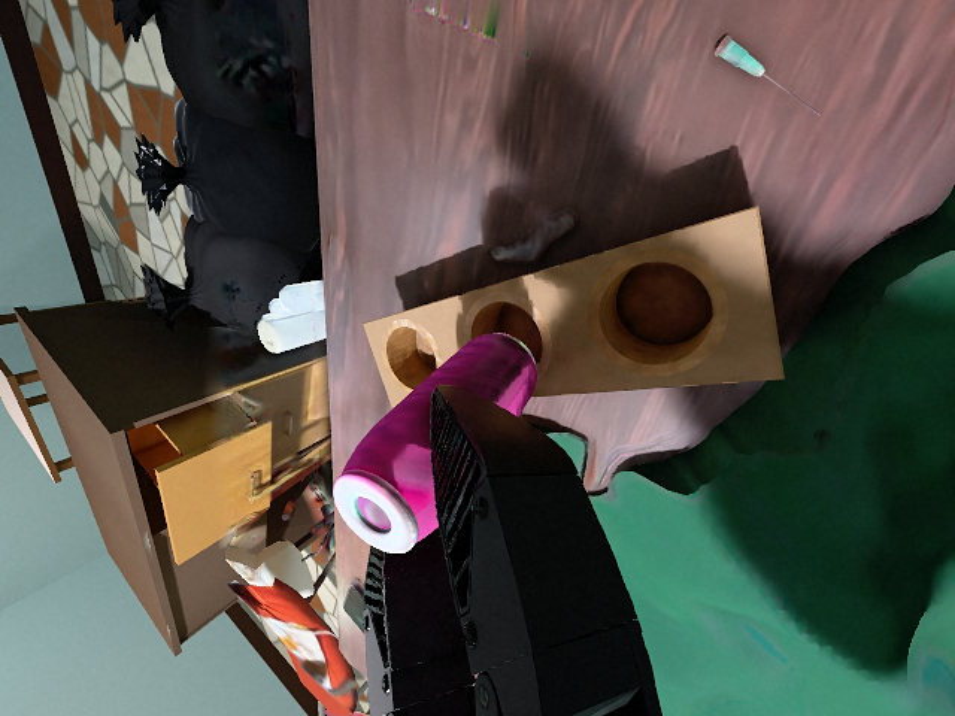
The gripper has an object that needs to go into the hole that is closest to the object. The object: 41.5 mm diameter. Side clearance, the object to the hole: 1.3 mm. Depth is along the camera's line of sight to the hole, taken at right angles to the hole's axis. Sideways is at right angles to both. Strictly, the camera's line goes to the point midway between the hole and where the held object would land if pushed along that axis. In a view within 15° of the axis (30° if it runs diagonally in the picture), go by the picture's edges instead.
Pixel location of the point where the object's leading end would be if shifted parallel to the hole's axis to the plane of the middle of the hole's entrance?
[513, 358]

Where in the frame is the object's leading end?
[502, 365]

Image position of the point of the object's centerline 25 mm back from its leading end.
[482, 388]

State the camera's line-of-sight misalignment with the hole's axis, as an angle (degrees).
33.8°

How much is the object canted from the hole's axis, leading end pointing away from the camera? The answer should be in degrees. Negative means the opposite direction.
2.4

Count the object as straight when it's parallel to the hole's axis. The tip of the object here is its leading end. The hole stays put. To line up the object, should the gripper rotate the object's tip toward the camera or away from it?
Rotate the tip 2.4° toward the camera.

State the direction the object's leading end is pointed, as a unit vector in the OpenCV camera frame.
[0.43, -0.42, 0.80]

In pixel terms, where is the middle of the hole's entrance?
[504, 342]

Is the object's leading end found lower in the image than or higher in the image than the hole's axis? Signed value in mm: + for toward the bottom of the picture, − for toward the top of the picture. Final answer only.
10

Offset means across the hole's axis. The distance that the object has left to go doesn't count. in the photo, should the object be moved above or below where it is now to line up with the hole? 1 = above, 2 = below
1

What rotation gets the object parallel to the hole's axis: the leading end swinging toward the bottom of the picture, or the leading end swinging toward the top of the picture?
Down

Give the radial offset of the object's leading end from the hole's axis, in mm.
10 mm

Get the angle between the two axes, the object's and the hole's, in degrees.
9.2°
